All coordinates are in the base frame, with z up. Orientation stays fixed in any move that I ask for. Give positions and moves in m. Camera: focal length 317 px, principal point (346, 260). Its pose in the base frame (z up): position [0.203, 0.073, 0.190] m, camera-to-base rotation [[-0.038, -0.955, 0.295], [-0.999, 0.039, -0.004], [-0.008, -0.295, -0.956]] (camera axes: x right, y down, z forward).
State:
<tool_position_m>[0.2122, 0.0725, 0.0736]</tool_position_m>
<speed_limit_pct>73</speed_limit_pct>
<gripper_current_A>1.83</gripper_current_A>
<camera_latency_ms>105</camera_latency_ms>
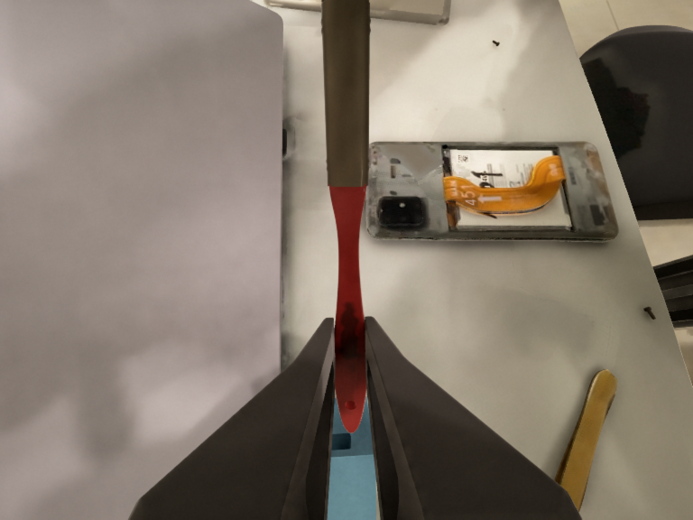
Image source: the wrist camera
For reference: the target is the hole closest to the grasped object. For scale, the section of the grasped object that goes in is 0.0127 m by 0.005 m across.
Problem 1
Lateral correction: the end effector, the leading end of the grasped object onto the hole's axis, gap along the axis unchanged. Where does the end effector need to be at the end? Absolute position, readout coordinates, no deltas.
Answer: [0.2119, 0.0805, 0.0741]
